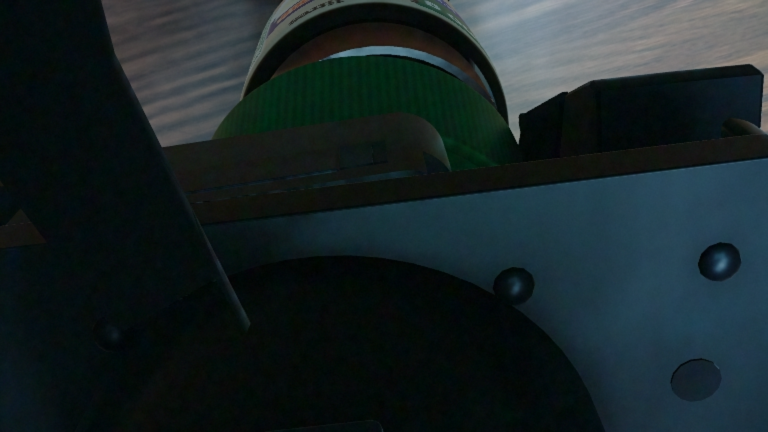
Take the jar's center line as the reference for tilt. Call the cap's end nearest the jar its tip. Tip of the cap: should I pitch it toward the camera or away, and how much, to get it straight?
Away, 12°
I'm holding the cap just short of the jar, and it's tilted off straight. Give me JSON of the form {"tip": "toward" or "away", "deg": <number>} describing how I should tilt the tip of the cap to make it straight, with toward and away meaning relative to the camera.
{"tip": "away", "deg": 12}
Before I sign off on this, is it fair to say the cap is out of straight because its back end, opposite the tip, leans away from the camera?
Yes
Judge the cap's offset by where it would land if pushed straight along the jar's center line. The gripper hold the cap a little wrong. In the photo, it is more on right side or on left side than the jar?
Left side
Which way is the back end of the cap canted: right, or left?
It's canted left.
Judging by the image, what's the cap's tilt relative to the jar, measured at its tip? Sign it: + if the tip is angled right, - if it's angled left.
2°
